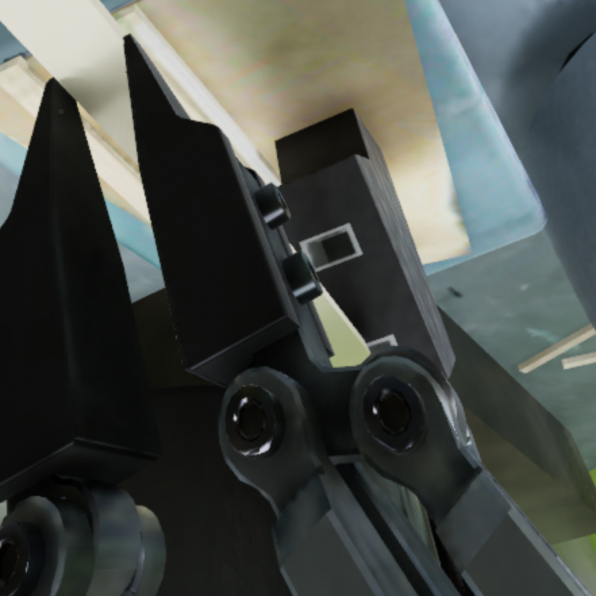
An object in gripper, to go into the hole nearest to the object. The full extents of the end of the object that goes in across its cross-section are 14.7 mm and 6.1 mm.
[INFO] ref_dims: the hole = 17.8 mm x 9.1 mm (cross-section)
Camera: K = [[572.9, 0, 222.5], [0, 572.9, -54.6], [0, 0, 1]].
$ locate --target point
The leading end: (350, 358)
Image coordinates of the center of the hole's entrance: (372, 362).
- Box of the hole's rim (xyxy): [343, 339, 401, 385]
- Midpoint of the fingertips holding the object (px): (98, 58)
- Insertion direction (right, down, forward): [0.41, 0.39, 0.83]
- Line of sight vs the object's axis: 23°
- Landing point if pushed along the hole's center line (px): (353, 355)
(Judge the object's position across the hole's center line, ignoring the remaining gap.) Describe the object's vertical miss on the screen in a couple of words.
Too far up
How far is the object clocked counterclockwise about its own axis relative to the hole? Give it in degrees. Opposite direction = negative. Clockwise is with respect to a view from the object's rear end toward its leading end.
10
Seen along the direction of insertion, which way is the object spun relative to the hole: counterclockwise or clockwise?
It's spun counterclockwise.
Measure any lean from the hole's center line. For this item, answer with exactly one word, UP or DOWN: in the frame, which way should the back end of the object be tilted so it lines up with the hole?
DOWN
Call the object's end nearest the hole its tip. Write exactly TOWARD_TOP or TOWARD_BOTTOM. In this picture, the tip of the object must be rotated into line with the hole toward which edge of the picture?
TOWARD_TOP
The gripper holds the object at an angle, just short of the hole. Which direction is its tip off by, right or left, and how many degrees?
Right, 3 degrees
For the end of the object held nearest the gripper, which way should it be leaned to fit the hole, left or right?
right
